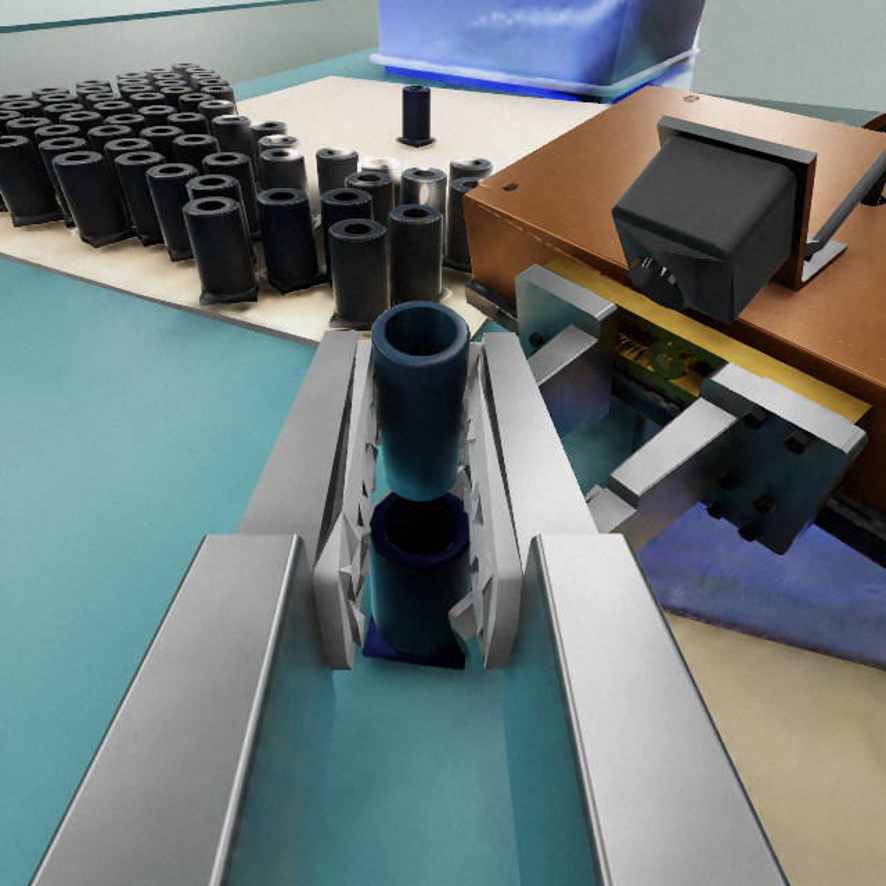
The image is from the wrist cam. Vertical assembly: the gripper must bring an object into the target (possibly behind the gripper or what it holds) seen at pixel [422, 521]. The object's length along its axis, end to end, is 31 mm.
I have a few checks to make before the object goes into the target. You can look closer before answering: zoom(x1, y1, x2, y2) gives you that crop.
zoom(160, 190, 610, 640)
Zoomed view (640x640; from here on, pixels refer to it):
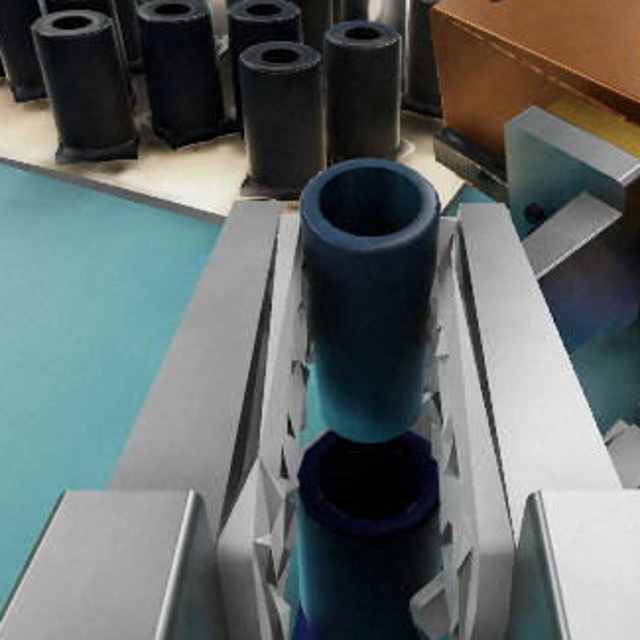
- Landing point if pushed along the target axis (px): [369, 447]
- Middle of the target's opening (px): [371, 472]
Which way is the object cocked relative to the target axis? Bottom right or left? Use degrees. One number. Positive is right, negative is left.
0
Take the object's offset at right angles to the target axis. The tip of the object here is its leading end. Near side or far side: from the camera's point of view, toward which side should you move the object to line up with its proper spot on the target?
Near side
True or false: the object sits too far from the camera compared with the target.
True
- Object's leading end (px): [370, 400]
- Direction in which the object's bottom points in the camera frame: [-0.03, 0.61, 0.79]
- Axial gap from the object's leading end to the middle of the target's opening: 8.5 mm
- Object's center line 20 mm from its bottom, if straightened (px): [372, 261]
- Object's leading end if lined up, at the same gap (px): [372, 425]
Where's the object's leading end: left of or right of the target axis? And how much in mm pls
0.3 mm left
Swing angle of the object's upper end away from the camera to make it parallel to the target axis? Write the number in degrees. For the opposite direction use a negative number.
+11
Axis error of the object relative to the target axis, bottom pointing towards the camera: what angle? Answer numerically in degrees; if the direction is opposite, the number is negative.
-11
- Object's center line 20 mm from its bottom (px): [370, 285]
